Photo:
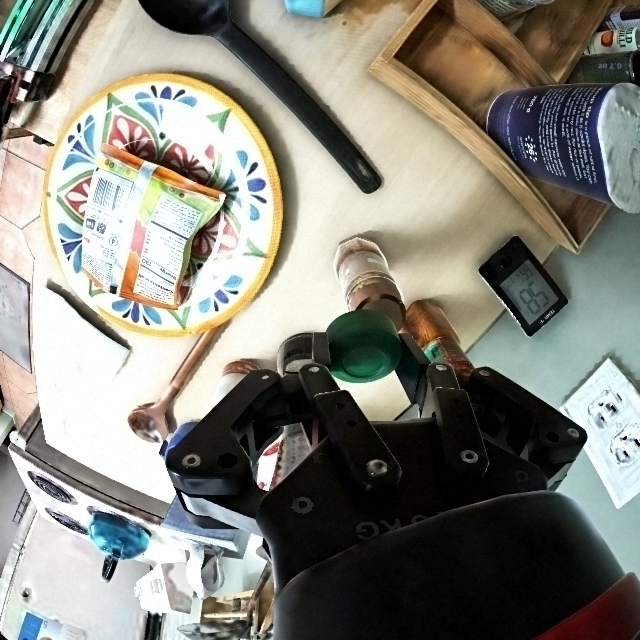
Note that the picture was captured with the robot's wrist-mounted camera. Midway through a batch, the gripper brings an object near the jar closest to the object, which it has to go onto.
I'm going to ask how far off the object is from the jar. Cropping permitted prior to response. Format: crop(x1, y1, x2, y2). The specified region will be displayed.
crop(260, 240, 420, 400)
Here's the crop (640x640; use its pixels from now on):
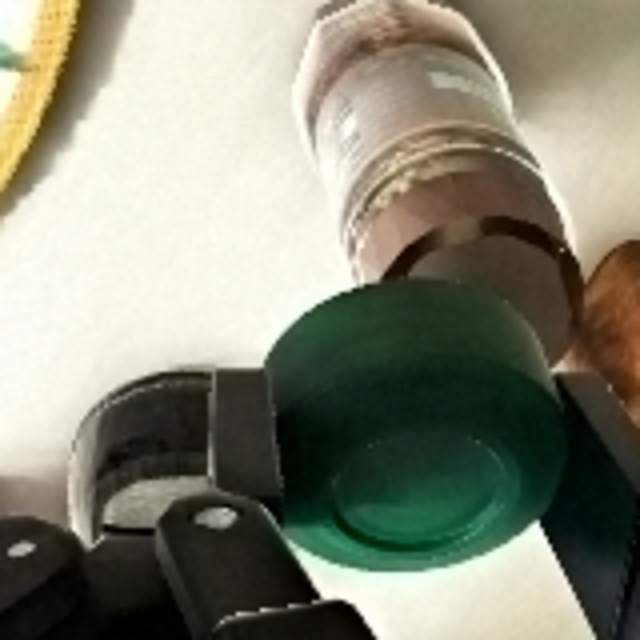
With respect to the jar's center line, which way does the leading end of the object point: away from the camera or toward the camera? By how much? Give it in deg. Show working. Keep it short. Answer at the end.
If it were straight, the object would be seen about 36° from end-on
It's seen about 44° from end-on
Its rear end leans 44 - 36 = 8° away from the camera, so its leading end points toward the camera
Answer: 8° toward
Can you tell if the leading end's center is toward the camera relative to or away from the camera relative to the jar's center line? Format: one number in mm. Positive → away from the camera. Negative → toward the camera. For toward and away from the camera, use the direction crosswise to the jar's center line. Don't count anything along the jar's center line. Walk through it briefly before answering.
Leading end at (402, 390), jar at (479, 317)
Gap along the axis ≈ 26.2 mm
Pushed straight on, it lands at (378, 293)
Its miss has a component of 52.6 px toward the camera
Scale that way ≈ 5.36 px/mm
Offset = 52.6 / 5.36 = 9.8 mm
Answer: -9.8
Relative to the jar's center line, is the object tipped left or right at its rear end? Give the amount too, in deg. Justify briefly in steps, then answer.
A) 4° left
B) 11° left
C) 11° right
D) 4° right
Leading end at (402, 390)
10 mm back along its center line: (410, 442)
If it were straight, that would be at (413, 434)
The difference has a component of 5.0 px left
At about 7.58 px/mm, that's 5.0 / 7.58 = 0.7 mm
Its rear end leans asin(0.7 / 10) = 4° that way, so its leading end points right
Answer: A
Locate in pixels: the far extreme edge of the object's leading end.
(435, 482)
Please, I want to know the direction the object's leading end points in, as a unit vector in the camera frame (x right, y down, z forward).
[-0.02, -0.65, 0.76]
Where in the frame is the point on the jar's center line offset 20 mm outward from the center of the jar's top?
(505, 389)
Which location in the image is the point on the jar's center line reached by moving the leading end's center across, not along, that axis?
(514, 414)
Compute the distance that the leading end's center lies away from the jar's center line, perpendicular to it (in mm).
17.2
